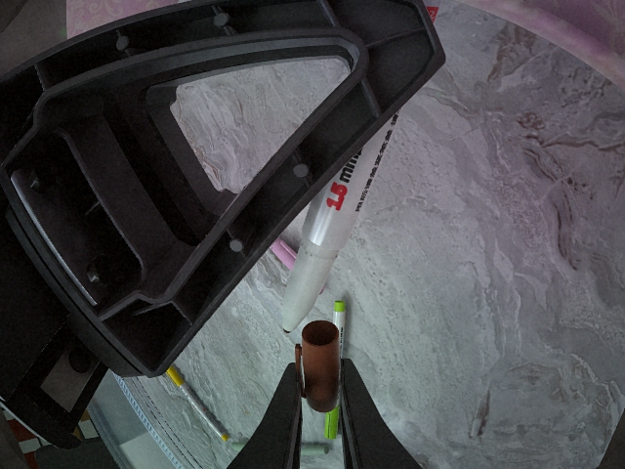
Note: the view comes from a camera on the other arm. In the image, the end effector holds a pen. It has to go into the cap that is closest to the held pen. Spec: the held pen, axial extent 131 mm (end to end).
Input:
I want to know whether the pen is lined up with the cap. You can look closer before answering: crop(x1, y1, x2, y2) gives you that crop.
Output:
crop(230, 240, 380, 390)
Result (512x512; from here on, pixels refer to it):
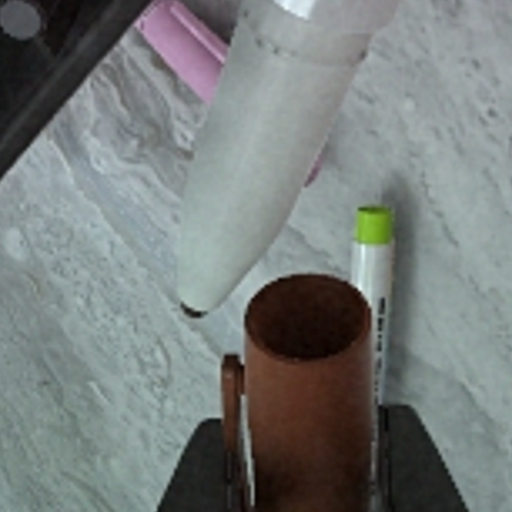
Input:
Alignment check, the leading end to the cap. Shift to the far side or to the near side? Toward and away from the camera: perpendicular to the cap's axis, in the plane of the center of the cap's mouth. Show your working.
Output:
Leading end at [191, 314], cap at [308, 316]
Gap along the axis ≈ 2.9 mm
Pushed straight in, it lands at [195, 338]
Its miss has a component of 13.0 px to the near side
Scale that way ≈ 8.83 px/mm
Offset = 13.0 / 8.83 = 1.5 mm
Answer: far side
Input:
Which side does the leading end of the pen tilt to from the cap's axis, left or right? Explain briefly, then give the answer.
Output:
Leading end at [191, 314]
20 mm back along its center line: [265, 128]
If it were straight, that would be at [165, 114]
The difference has a component of 98.4 px right
At about 14.72 px/mm, that's 98.4 / 14.72 = 6.7 mm
Its tail end leans asin(6.7 / 20) = 20° that way, so its leading end points left
Answer: left
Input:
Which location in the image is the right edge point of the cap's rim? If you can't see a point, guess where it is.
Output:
[364, 311]
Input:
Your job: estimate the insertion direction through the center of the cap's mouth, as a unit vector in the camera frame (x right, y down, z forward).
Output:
[0.03, 0.88, 0.47]
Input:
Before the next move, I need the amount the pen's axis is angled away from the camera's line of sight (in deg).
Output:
43°
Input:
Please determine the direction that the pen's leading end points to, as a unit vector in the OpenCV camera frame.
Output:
[-0.30, 0.84, 0.46]
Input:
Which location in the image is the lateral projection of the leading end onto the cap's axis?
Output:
[307, 292]
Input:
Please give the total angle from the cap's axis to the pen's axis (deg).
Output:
20°
